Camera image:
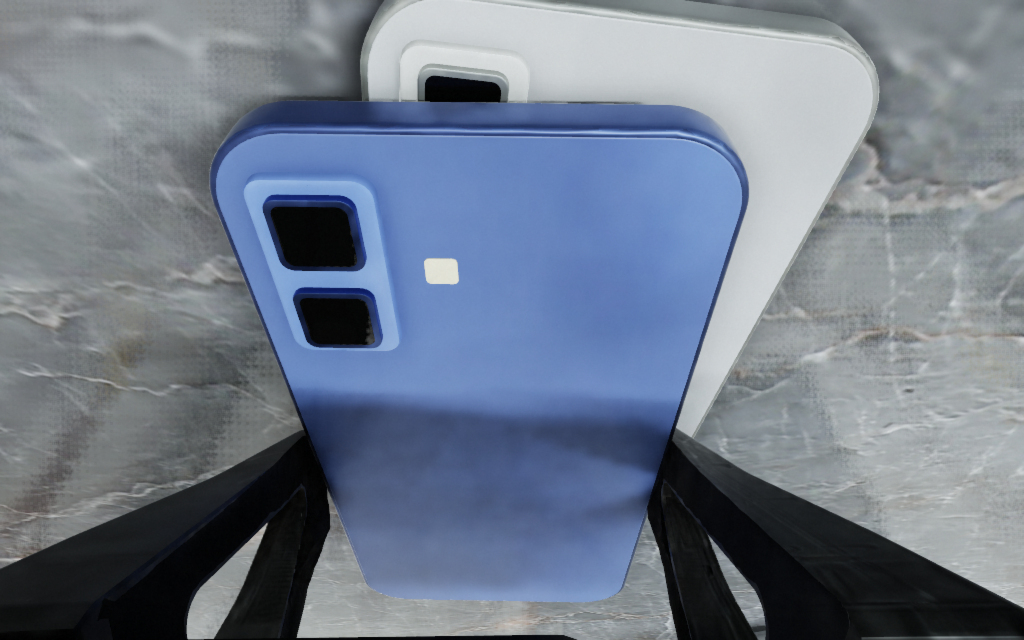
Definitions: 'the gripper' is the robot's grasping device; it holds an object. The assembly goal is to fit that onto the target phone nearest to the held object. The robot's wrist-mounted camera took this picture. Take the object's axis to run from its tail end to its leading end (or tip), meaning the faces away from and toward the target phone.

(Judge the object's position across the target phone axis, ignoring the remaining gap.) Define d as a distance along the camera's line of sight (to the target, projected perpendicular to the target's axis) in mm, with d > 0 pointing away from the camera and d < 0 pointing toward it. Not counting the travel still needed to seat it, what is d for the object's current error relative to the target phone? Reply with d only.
9.1

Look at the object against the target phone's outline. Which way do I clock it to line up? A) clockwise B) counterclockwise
A

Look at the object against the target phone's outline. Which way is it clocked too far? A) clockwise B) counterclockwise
B

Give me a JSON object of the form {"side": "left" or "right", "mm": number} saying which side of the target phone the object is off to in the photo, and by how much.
{"side": "left", "mm": 12.8}

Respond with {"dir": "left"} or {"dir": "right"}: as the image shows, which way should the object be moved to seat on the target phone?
{"dir": "right"}
